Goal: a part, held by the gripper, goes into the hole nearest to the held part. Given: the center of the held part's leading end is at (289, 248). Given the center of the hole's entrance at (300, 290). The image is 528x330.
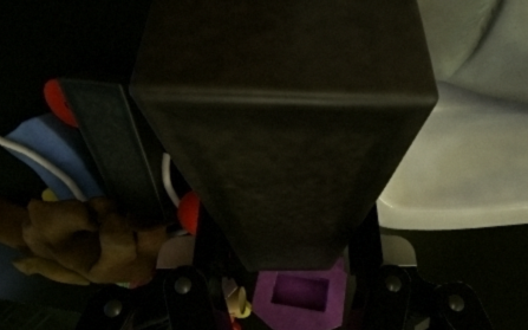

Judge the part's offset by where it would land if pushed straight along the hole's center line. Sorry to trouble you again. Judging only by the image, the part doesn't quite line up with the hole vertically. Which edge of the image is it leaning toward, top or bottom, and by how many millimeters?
Top, 8.1 mm
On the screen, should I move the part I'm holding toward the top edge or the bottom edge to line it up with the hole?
bottom
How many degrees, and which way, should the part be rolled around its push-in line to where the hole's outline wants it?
10° clockwise.
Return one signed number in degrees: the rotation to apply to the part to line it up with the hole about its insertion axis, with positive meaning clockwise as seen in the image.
10
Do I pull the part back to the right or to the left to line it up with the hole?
right
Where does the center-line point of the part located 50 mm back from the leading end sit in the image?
(289, 213)
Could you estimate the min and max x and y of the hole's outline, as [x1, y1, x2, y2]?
[269, 269, 329, 312]
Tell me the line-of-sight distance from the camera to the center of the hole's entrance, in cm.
26.2 cm
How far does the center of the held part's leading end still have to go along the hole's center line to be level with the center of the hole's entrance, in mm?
Can't tell exactly when looking along the axis: probably 81 to 108 mm. A side view would help.
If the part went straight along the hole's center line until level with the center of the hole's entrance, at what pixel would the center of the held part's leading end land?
(289, 282)
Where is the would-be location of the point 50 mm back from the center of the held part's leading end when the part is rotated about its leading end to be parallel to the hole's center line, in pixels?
(290, 211)
